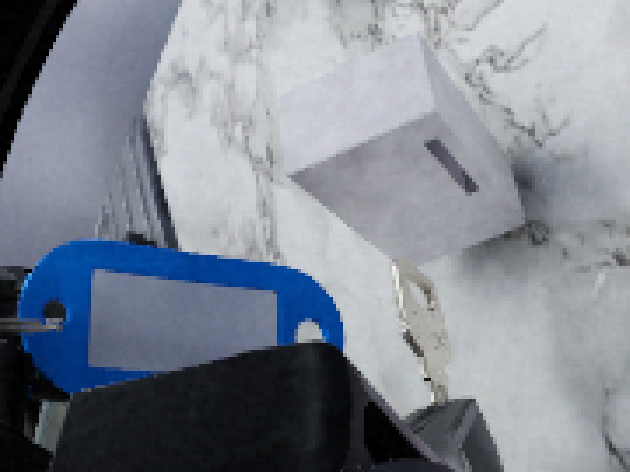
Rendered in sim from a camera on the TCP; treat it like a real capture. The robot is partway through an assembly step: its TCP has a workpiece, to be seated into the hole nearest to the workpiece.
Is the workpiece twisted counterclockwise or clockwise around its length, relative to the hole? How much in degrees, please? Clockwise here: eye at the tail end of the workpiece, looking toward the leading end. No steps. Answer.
3° clockwise
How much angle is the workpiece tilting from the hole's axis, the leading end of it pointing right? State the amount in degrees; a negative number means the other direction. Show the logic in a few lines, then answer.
Leading end at [412, 268]
30 mm back along its center line: [440, 400]
If it were straight, that would be at [437, 398]
The difference has a component of 1.9 px right
At about 5.01 px/mm, that's 1.9 / 5.01 = 0.4 mm
Its tail end leans asin(0.4 / 30) = 1° that way, so its leading end points left
Answer: -1
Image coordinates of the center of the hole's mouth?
[453, 167]
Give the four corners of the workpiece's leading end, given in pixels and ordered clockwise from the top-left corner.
[388, 254], [396, 251], [433, 280], [425, 283]
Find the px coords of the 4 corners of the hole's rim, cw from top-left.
[422, 143], [437, 137], [481, 189], [468, 195]
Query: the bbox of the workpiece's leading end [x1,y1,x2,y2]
[388, 251, 433, 283]
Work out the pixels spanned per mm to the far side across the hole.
2.4
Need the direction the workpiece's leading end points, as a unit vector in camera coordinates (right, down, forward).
[-0.20, -0.82, 0.53]
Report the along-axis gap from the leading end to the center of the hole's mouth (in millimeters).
22.6
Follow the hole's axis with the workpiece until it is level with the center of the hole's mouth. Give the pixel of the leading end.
[395, 183]
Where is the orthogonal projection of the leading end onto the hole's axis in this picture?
[474, 252]
